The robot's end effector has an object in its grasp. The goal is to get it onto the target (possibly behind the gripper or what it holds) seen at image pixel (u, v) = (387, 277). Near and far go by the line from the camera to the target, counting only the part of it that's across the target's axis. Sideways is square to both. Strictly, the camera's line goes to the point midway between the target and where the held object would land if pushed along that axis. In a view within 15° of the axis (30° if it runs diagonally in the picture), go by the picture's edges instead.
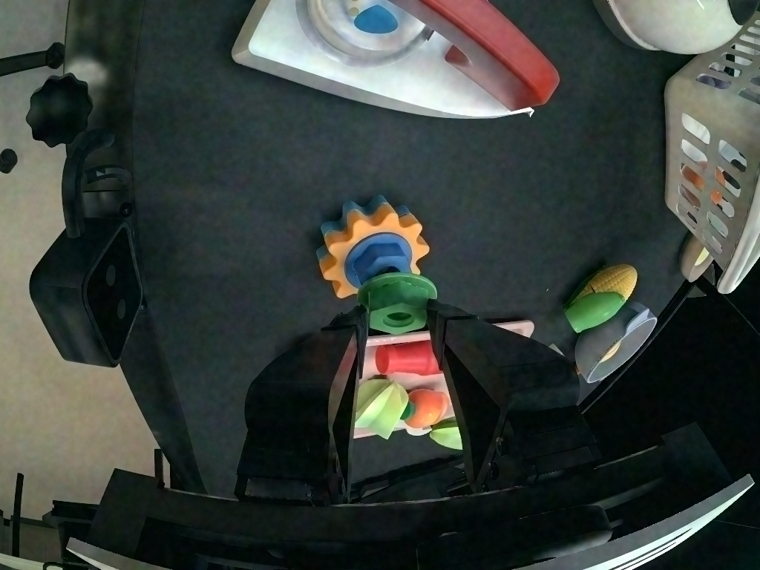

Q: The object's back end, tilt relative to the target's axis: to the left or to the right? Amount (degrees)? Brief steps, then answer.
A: Leading end at (396, 295)
10 mm back along its center line: (398, 315)
If it were straight, that would be at (405, 311)
The difference has a component of 8.6 px to the left
At about 2.41 px/mm, that's 8.6 / 2.41 = 3.6 mm
Its back end leans asin(3.6 / 10) = 21° that way, so its leading end points to the right
Answer: Left, 21 deg
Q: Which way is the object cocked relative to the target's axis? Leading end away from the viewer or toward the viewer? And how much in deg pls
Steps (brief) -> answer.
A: Leading end at (396, 295)
10 mm back along its center line: (398, 315)
If it were straight, that would be at (405, 311)
The difference has a component of 1.4 px away from the viewer
At about 1.49 px/mm, that's 1.4 / 1.49 = 0.9 mm
Its back end leans asin(0.9 / 10) = 5° that way, so its leading end points toward the viewer
Answer: Toward, 5 deg
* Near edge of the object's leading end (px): (383, 273)
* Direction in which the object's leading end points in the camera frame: [-0.02, -0.82, 0.56]
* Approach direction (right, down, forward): [-0.33, -0.64, 0.69]
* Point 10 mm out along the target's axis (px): (395, 292)
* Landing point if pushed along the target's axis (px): (387, 277)
